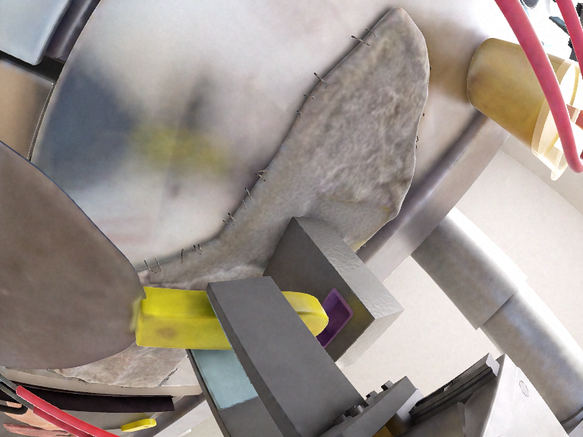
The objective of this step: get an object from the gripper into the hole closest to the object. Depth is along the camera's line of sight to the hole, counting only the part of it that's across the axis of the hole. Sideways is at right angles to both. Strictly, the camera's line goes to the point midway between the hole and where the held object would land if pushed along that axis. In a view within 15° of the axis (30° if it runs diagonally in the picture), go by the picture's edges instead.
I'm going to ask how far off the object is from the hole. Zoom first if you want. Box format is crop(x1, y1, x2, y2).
crop(110, 117, 430, 437)
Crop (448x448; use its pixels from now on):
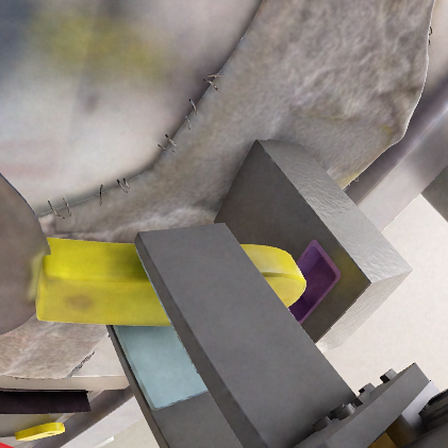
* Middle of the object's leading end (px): (293, 284)
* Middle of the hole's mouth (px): (305, 284)
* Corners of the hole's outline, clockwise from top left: (313, 243), (337, 276), (298, 323), (278, 291)
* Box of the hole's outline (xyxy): [278, 243, 337, 323]
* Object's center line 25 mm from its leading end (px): (241, 286)
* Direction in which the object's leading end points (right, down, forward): [0.80, 0.19, 0.57]
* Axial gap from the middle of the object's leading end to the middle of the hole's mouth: 13.1 mm
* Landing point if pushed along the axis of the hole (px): (316, 279)
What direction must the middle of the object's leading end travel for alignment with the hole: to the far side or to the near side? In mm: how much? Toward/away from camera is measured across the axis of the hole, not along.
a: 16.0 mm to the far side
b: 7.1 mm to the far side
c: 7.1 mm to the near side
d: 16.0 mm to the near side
b
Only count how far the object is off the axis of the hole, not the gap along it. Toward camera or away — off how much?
7.1 mm toward the camera.
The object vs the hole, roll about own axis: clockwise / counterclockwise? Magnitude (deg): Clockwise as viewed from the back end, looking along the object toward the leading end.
1.3 deg clockwise
